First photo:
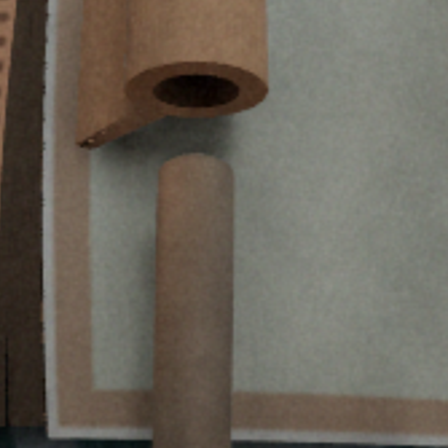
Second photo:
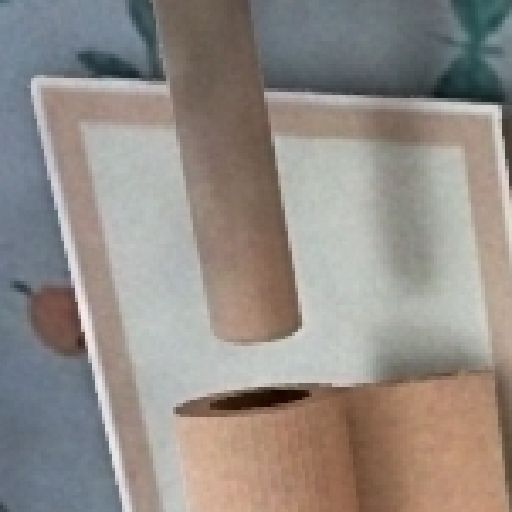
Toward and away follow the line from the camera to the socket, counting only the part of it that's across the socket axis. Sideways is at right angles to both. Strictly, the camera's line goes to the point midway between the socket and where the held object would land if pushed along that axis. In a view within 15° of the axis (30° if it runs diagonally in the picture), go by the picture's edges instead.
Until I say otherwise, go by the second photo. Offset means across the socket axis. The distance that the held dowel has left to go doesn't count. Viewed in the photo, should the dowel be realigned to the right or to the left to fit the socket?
Left
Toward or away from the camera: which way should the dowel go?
Toward the camera
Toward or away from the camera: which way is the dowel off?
Away from the camera
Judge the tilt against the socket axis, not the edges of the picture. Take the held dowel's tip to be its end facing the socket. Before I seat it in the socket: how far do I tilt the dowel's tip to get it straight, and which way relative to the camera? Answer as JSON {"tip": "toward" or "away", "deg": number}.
{"tip": "toward", "deg": 2}
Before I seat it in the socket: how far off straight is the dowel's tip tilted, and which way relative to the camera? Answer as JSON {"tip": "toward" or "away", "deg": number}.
{"tip": "away", "deg": 2}
